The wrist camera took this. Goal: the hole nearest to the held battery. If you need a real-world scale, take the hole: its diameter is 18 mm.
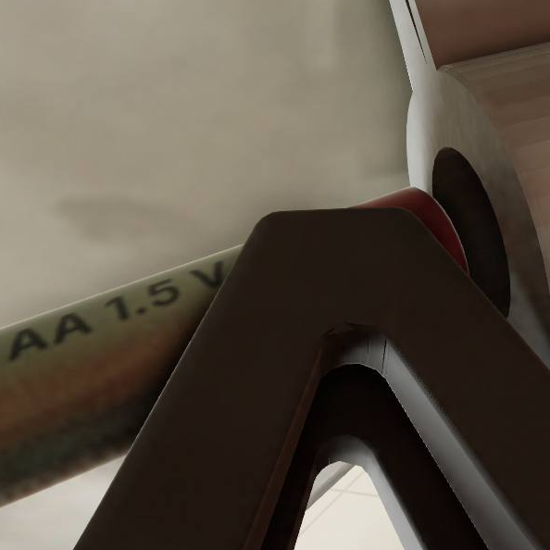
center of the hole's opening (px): (467, 237)
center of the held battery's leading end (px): (446, 246)
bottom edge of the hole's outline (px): (494, 329)
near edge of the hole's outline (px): (499, 228)
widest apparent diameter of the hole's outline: 190 px
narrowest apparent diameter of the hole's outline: 60 px
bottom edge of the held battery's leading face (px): (470, 308)
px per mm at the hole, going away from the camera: 3.3
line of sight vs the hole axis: 71°
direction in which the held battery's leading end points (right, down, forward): [0.90, -0.28, 0.34]
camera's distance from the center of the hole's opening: 8.2 cm
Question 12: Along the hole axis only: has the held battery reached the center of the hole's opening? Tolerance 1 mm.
yes
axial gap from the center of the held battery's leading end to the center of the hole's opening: 0.6 mm
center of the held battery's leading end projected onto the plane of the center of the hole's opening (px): (451, 244)
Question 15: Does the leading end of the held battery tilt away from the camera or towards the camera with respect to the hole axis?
away
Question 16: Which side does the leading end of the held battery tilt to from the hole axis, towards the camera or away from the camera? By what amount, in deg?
6° away
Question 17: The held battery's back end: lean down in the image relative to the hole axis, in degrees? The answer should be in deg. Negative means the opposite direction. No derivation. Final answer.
+5
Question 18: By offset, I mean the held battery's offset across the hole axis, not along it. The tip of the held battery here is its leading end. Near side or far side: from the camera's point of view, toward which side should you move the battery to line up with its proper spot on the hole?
Near side
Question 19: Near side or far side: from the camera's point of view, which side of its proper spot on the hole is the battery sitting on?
Far side
